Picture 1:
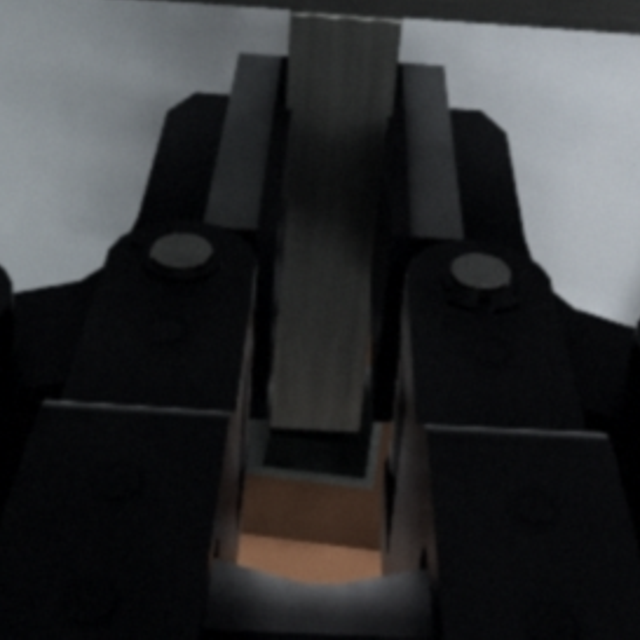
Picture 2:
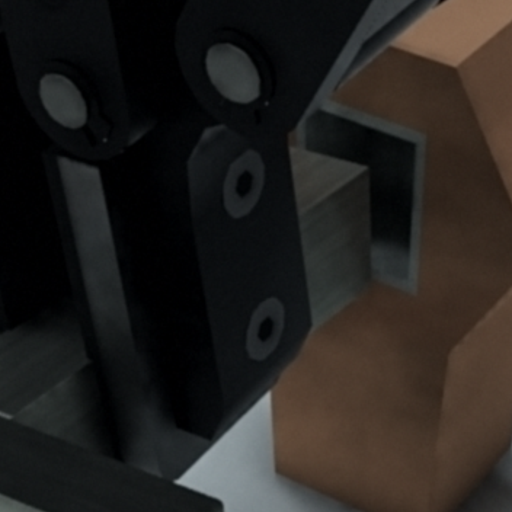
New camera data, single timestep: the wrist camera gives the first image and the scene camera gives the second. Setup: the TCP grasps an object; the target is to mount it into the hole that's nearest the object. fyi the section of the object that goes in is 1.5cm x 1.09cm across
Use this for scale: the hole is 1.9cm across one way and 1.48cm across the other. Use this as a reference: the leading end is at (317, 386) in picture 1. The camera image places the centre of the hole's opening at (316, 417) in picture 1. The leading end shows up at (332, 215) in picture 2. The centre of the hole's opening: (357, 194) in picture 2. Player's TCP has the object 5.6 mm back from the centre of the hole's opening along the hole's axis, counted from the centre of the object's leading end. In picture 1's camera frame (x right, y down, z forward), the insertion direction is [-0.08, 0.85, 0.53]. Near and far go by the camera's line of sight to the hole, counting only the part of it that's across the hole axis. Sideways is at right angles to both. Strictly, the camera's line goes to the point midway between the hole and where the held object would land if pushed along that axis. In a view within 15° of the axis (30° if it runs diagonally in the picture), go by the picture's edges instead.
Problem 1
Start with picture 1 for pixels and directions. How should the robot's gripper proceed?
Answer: Swing the object's rear end 4.2 deg farther from the camera, pivoting on its leading end. Roll it 6.1 deg clockwise, as seen from its rear end. Then slide it straight in.
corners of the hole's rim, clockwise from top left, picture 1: (272, 361), (380, 375), (364, 478), (246, 464)
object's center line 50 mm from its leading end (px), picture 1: (342, 55)
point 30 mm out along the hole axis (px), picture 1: (327, 229)
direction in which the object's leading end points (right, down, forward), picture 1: [-0.09, 0.80, 0.59]
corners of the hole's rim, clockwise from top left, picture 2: (305, 103), (415, 143), (408, 282), (304, 241)
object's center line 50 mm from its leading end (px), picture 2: (43, 421)
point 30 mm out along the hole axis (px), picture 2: (205, 323)
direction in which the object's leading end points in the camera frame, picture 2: [0.56, -0.49, 0.67]
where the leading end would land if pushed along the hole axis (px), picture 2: (358, 192)
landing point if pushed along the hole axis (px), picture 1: (315, 418)
